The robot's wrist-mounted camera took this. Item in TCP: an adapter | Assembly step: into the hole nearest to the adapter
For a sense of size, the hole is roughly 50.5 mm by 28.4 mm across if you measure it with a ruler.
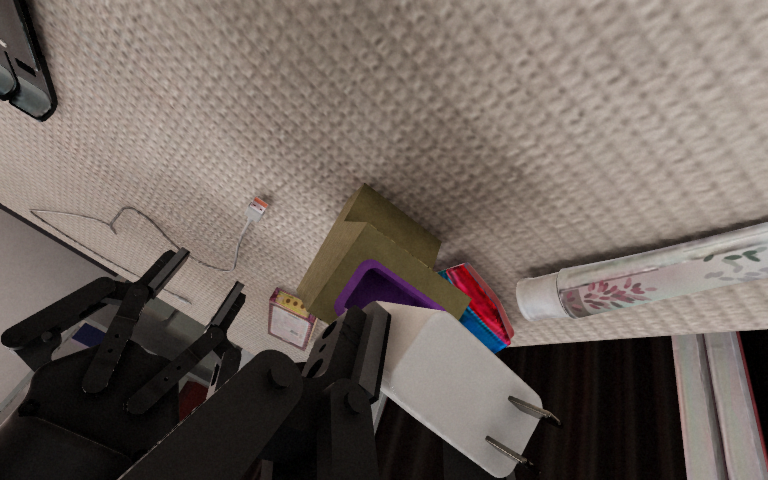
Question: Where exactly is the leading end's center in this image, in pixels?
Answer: (398, 360)

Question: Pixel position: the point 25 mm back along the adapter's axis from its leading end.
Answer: (430, 375)

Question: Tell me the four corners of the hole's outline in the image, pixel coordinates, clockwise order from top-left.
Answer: (371, 263), (444, 314), (415, 359), (339, 310)

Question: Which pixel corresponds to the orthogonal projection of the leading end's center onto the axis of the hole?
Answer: (434, 340)

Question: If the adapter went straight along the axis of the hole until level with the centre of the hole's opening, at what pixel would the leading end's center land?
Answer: (366, 326)

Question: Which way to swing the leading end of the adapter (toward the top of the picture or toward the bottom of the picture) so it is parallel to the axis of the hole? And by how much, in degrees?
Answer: Up, 8 degrees

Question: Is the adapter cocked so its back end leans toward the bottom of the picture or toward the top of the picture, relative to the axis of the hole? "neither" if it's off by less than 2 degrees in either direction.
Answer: Up

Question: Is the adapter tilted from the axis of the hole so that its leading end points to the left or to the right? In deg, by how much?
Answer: Left, 5 degrees

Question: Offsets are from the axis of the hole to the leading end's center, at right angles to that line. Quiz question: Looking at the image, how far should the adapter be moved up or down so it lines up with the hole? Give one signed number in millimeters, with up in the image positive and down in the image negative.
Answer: +6.2 mm

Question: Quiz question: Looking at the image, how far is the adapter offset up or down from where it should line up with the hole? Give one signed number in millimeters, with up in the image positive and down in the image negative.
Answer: -6.2 mm

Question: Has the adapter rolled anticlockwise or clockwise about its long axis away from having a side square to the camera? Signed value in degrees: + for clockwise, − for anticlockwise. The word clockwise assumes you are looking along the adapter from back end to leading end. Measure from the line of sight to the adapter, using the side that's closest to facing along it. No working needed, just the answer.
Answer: 13

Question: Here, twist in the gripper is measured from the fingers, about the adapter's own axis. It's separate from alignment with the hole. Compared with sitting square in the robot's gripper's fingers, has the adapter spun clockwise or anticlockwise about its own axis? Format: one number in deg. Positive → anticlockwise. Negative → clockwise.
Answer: 0

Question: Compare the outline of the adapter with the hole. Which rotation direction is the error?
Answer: Clockwise

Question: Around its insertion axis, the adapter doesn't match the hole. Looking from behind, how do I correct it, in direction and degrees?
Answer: Counter-clockwise by 7°
